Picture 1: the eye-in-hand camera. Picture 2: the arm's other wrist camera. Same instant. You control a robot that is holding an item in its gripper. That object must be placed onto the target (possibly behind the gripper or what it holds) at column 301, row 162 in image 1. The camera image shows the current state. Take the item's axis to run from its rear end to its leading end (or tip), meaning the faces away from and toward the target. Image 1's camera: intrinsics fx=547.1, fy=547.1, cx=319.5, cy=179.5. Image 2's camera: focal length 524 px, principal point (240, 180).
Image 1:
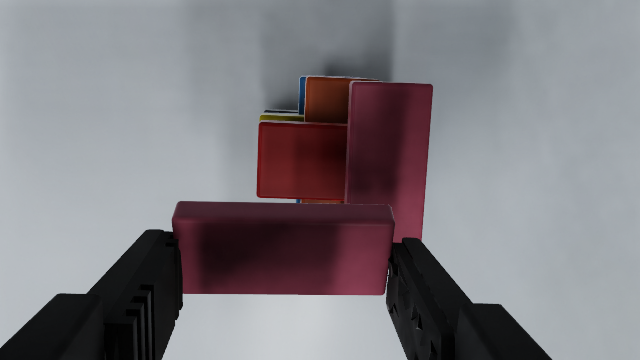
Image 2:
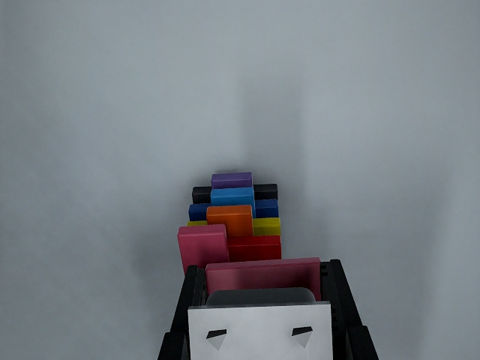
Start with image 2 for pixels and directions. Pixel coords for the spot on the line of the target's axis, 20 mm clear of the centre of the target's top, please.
(255, 294)
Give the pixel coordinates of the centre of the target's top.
(255, 262)
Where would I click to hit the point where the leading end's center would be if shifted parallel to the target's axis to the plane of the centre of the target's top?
(263, 241)
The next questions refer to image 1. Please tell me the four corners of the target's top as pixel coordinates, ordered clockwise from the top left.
(257, 121), (349, 125), (344, 202), (254, 199)
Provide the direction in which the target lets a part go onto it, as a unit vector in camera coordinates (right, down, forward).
[-0.07, -0.22, 0.97]
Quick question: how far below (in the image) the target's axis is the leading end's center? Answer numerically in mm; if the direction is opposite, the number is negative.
11.3
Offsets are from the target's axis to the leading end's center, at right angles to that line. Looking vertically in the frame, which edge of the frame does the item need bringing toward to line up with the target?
The top edge
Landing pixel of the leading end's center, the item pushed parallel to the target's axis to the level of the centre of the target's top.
(284, 206)
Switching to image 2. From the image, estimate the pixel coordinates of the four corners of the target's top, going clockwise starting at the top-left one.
(227, 245), (281, 243), (282, 279), (231, 280)
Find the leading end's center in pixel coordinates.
(264, 284)
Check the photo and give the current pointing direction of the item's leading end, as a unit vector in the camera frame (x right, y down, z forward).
[0.04, -0.19, 0.98]
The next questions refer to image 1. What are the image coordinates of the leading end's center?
(284, 239)
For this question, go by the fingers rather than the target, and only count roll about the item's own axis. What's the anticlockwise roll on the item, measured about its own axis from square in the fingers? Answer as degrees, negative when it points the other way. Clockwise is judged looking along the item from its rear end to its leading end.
1
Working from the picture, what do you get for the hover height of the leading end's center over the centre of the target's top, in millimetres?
26.8
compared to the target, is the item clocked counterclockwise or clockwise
counterclockwise
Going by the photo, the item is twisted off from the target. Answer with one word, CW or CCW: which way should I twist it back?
CW
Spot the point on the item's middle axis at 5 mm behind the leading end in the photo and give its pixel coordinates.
(284, 254)
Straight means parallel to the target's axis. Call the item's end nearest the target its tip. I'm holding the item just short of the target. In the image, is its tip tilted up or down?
Up
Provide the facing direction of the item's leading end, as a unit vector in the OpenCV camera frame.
[-0.04, -0.53, 0.85]
